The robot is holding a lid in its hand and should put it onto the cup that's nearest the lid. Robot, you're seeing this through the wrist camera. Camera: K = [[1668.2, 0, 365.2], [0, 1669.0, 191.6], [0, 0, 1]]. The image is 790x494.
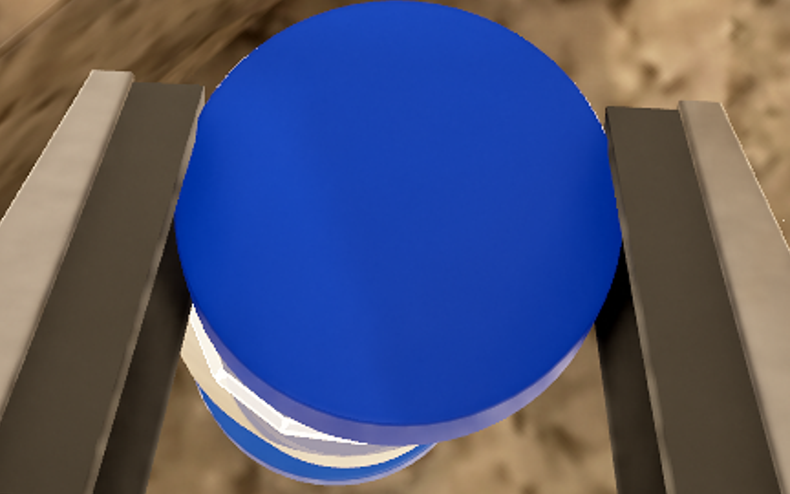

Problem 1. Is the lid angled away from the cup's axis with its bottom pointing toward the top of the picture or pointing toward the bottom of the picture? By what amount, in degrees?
down, 6°

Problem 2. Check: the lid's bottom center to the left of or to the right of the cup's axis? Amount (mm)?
right, 5 mm

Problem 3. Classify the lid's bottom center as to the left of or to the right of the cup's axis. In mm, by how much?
right, 5 mm

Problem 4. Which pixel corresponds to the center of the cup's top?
(345, 276)

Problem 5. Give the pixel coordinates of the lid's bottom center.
(396, 232)

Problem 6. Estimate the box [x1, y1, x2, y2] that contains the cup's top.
[183, 123, 503, 438]

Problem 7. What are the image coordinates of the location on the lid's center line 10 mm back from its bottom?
(399, 203)

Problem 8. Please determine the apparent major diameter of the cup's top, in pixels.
322 px

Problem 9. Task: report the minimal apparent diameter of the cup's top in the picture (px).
314 px

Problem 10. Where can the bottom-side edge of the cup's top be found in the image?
(345, 439)

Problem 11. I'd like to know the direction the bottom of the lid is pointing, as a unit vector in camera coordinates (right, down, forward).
[-0.01, 0.32, 0.95]

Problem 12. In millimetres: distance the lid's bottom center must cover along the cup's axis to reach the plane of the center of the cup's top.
Can't tell exactly from nearly end-on: about 23 to 45 mm. A look from the side would help.

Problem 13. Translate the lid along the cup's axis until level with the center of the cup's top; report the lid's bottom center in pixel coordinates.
(390, 277)
